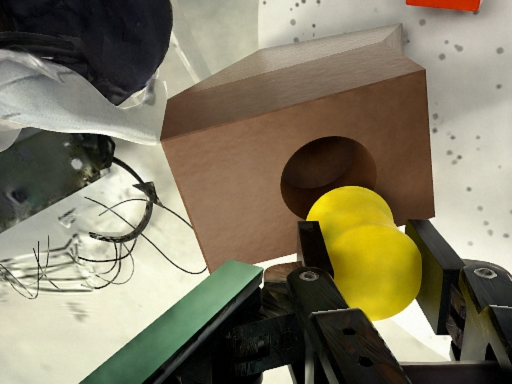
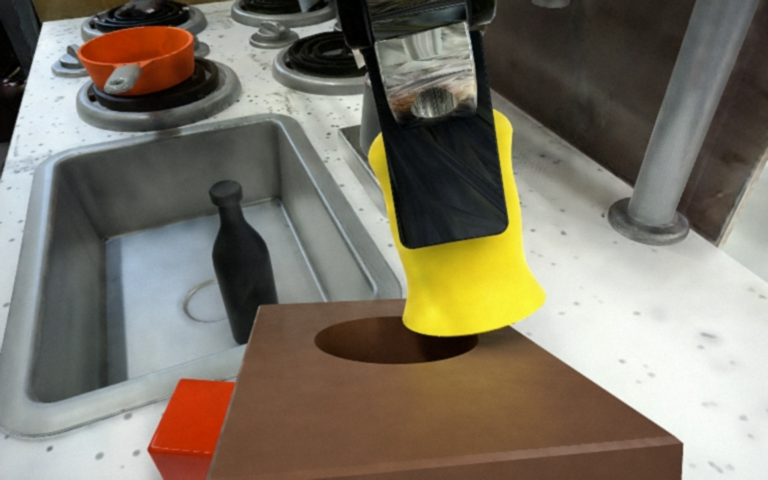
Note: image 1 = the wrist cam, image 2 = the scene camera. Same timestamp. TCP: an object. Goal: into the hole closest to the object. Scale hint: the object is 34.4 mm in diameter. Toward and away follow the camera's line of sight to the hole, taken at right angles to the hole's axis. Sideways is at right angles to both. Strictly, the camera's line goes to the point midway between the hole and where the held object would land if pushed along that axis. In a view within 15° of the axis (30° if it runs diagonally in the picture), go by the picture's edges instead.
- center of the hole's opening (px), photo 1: [328, 181]
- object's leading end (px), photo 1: [349, 227]
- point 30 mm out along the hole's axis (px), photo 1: [350, 224]
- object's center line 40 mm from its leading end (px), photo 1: [370, 274]
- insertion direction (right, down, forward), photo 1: [-0.10, -0.48, 0.87]
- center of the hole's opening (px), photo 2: [396, 336]
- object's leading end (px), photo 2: [472, 306]
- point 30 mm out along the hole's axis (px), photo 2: [395, 205]
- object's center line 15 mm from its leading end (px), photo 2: [460, 247]
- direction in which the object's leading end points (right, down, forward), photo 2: [0.23, 0.95, 0.20]
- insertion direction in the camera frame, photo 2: [0.01, 0.99, 0.11]
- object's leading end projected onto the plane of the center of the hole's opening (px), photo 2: [472, 327]
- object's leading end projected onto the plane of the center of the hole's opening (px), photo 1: [345, 220]

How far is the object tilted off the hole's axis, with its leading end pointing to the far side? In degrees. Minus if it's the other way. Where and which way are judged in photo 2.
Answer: 7

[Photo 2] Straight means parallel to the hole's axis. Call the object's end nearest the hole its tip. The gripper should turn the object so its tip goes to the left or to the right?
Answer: So the tip goes to the left.

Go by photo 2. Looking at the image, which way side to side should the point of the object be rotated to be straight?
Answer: Left

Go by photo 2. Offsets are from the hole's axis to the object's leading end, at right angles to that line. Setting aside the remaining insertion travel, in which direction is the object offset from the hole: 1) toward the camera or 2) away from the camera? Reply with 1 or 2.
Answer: 2

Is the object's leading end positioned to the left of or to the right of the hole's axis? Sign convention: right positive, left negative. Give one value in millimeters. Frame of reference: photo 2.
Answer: 18.0

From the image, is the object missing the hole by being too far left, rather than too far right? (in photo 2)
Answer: No

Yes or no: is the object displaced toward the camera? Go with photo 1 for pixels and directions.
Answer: No

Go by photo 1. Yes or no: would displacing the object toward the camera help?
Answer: Yes
